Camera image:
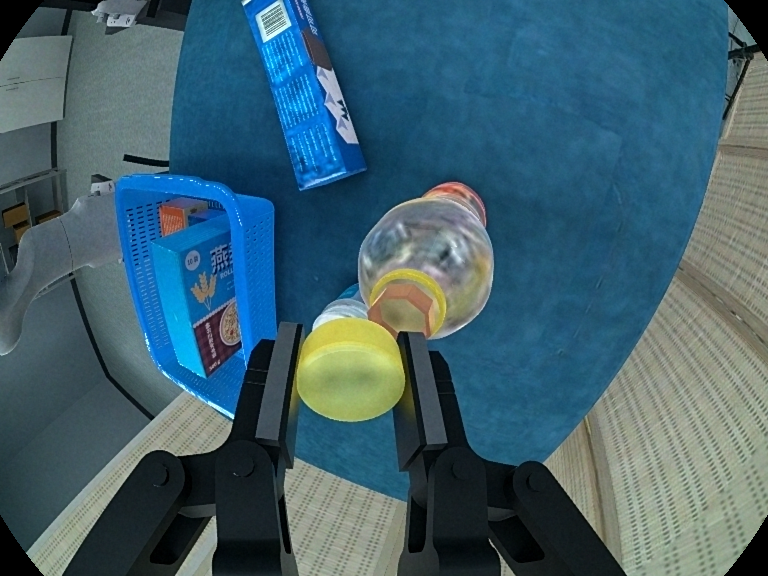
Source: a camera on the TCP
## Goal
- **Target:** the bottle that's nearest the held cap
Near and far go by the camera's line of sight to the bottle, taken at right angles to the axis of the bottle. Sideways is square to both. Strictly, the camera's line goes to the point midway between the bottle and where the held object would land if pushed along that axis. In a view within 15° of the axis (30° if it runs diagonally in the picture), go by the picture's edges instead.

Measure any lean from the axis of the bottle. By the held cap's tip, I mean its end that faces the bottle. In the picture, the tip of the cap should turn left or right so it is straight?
right
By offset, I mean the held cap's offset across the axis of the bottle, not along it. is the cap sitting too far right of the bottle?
no
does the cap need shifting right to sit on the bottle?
yes
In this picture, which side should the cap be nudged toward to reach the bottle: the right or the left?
It should be nudged toward the right.
